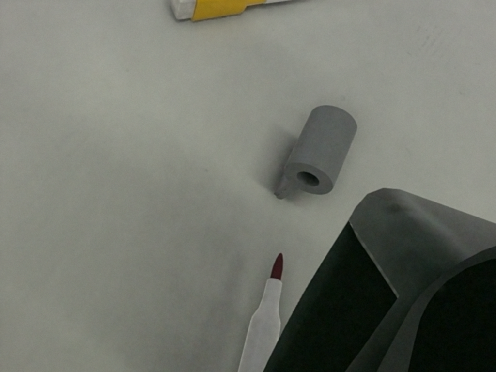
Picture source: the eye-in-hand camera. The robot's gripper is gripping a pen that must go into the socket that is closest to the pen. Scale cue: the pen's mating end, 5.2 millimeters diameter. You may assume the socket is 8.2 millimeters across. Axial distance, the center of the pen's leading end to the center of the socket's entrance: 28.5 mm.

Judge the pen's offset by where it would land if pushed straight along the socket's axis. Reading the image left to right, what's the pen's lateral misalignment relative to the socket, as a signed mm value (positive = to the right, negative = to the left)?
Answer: +2 mm
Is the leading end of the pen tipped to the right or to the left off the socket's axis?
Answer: Left
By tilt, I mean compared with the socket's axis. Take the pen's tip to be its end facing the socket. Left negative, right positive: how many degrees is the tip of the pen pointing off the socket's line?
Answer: -11°
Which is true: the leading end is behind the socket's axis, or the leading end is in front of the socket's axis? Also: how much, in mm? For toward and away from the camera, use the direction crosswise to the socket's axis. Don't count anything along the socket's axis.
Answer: 0 mm
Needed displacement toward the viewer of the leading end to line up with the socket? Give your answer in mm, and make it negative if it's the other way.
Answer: 0
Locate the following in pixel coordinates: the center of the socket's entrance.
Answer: (308, 179)
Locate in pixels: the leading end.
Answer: (281, 252)
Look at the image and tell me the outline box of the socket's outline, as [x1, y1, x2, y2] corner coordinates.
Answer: [296, 171, 319, 186]
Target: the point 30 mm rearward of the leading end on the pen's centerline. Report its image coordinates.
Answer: (259, 351)
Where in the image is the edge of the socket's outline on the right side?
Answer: (319, 183)
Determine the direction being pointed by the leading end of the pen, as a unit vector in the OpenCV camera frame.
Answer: [0.24, -0.85, 0.46]
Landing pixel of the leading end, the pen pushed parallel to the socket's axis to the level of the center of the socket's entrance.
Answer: (312, 180)
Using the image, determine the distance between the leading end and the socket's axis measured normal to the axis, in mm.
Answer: 2 mm
